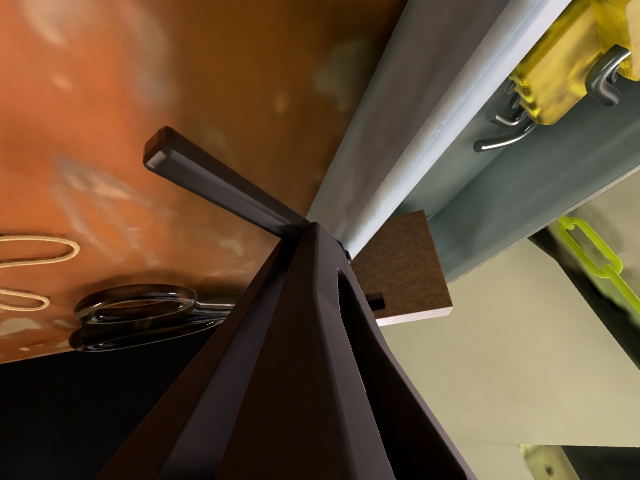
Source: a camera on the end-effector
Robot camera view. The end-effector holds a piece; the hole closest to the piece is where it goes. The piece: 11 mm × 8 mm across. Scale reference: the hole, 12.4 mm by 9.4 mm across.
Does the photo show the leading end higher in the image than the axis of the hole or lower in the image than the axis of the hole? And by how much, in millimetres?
Higher, 4.4 mm

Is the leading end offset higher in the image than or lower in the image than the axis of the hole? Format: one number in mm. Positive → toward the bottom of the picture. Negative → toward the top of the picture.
-4.4

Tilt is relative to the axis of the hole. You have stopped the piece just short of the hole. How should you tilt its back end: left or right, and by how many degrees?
Right, 11.6°

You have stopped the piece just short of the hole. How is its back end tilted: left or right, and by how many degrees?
Left, 11.6°

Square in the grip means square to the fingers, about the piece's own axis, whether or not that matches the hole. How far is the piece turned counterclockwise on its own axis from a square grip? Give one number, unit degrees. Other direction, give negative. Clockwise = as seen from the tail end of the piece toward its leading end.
7.3

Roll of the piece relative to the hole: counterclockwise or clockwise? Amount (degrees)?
Counterclockwise, 11.9 deg

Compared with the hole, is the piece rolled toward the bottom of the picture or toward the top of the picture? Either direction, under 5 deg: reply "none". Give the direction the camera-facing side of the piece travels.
Up
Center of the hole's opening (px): [372, 301]
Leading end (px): [336, 259]
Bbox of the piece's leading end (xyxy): [320, 242, 353, 276]
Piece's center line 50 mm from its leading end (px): [228, 198]
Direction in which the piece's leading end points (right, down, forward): [0.51, 0.31, 0.80]
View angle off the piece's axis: 32.2 deg

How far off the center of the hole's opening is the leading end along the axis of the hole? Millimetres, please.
Unclear when looking along the axis: about 54 to 72 mm. A side view would settle it.
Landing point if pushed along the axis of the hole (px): [369, 294]
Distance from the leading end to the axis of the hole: 4.6 mm
